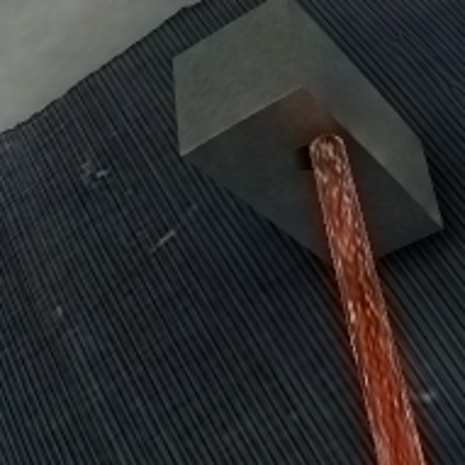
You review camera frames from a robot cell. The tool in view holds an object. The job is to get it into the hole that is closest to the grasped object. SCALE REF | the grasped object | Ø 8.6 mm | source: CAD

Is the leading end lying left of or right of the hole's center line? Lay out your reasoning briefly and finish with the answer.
Leading end at (326, 146), hole at (309, 157)
Gap along the axis ≈ 2.6 mm
Pushed straight in, it lands at (325, 139)
Its miss has a component of 18.5 px right
Scale that way ≈ 3.93 px/mm
Offset = 18.5 / 3.93 = 4.7 mm
=> right

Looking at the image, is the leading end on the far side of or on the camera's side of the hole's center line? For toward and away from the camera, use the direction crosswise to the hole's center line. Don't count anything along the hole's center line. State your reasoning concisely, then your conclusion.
Leading end at (326, 146), hole at (309, 157)
Gap along the axis ≈ 2.6 mm
Pushed straight in, it lands at (325, 139)
Its miss has a component of 14.8 px towards the camera
Scale that way ≈ 2.44 px/mm
Offset = 14.8 / 2.44 = 6.1 mm
=> camera's side

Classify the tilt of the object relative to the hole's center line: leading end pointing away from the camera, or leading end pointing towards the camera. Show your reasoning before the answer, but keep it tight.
Leading end at (326, 146)
50 mm back along its center line: (359, 285)
If it were straight, that would be at (358, 306)
The difference has a component of 17.7 px towards the camera
At about 2.28 px/mm, that's 17.7 / 2.28 = 7.8 mm
Its back end leans asin(7.8 / 50) = 9° that way, so its leading end points away from the camera
=> away

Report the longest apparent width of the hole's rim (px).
41 px

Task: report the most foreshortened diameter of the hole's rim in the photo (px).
25 px

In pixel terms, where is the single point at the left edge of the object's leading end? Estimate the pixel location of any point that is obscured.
(309, 150)

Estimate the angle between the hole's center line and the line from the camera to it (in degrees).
49 degrees
